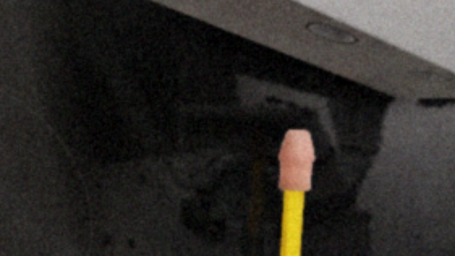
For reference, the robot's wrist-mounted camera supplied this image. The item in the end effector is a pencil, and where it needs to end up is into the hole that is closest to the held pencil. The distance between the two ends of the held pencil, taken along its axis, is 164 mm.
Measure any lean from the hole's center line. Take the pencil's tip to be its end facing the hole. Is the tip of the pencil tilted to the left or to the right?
The tip is tilted to the left.

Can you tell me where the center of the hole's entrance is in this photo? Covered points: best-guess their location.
(331, 33)

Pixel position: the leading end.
(298, 130)

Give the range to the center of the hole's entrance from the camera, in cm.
16.1 cm

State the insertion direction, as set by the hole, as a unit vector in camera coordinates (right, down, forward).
[0.29, -0.94, -0.20]

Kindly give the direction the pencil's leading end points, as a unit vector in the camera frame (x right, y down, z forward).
[0.04, -0.99, -0.16]

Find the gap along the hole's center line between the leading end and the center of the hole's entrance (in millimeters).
35.3 mm

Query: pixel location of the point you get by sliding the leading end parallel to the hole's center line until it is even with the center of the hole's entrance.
(330, 33)
